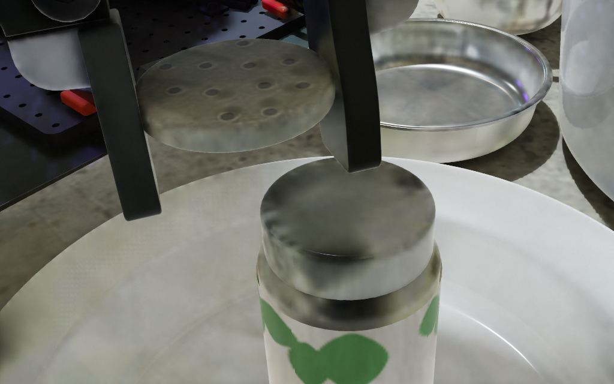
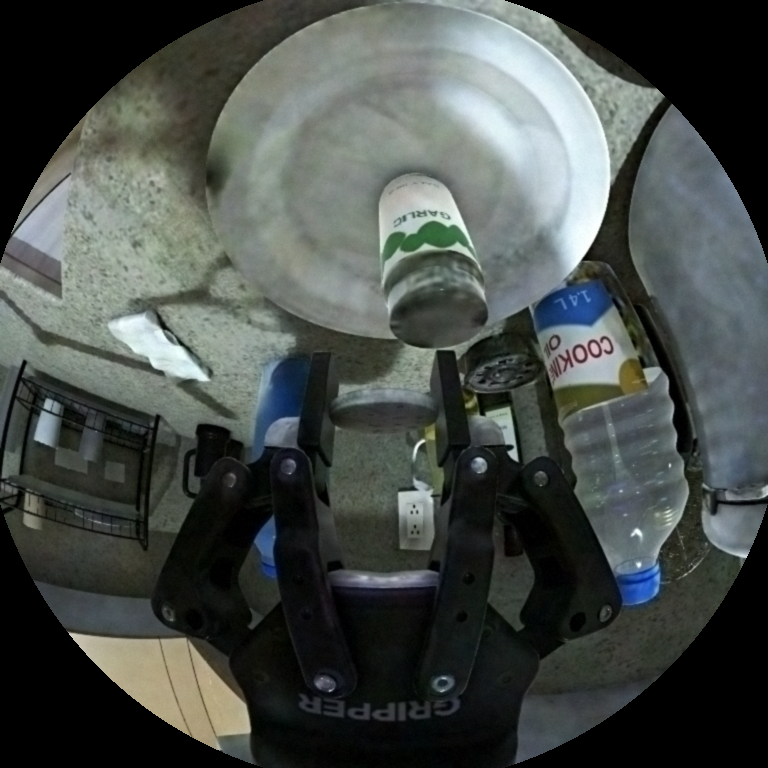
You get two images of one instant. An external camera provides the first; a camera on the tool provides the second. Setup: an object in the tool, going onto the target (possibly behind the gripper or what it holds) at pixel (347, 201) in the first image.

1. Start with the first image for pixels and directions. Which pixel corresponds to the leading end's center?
(236, 101)

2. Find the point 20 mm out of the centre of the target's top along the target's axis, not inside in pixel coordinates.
(345, 127)

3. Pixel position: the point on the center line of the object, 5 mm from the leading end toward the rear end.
(233, 78)

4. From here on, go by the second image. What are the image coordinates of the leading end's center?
(383, 408)

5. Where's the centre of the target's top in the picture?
(439, 323)

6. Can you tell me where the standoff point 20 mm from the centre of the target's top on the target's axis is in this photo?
(446, 368)

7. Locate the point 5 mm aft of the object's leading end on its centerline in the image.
(383, 421)

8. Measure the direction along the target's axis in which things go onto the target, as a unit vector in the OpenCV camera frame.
[-0.03, -0.91, 0.41]

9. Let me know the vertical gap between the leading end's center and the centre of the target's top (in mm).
33 mm

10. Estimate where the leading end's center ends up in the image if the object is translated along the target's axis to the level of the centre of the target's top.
(381, 330)

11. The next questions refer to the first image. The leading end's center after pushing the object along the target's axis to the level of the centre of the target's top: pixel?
(252, 233)

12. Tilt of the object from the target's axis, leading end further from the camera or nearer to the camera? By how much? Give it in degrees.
0°

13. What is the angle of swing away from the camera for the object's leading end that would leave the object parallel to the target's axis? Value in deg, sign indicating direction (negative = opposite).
0

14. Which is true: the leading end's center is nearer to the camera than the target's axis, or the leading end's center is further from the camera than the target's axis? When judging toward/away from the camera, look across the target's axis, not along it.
nearer

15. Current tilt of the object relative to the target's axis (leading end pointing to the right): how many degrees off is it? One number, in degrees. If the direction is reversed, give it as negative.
1

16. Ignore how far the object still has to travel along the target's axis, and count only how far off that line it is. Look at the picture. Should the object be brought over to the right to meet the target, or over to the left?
right

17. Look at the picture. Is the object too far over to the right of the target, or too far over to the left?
left
